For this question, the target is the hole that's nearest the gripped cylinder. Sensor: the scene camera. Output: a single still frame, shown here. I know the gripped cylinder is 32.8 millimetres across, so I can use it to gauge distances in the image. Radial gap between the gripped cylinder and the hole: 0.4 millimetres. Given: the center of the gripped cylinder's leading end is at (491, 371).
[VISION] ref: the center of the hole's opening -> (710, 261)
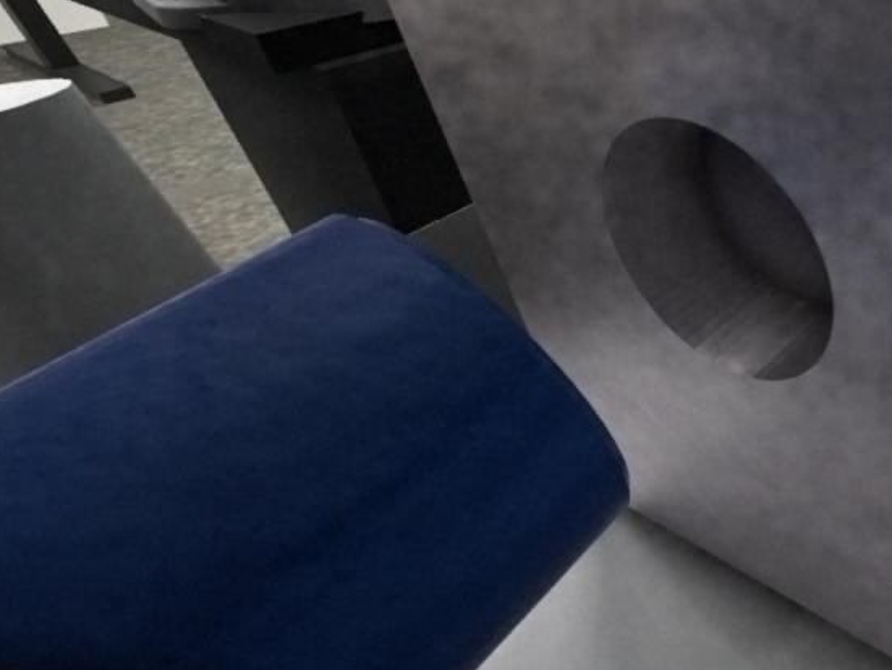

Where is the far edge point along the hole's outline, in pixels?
(647, 302)
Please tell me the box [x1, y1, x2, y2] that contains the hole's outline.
[602, 118, 833, 379]
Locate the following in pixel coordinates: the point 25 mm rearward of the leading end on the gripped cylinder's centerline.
(146, 641)
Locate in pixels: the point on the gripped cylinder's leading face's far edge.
(461, 394)
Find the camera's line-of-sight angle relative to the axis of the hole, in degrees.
55°
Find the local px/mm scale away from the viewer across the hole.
5.1
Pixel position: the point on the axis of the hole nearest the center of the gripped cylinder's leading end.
(511, 400)
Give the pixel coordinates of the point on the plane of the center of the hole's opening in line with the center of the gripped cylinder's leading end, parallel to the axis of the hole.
(697, 237)
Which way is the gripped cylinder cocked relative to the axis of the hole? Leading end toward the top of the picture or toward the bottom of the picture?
Up
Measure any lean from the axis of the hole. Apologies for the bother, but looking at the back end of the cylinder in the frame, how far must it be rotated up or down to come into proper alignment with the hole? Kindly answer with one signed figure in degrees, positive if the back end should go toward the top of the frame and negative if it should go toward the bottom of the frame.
+5°
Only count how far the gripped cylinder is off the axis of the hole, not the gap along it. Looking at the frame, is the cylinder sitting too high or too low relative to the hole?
Too high
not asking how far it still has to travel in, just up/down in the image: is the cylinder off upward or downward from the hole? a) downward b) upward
b
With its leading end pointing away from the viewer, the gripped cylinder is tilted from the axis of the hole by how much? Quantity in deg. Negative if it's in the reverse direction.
-5
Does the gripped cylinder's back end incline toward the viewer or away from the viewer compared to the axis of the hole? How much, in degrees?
Away, 5°
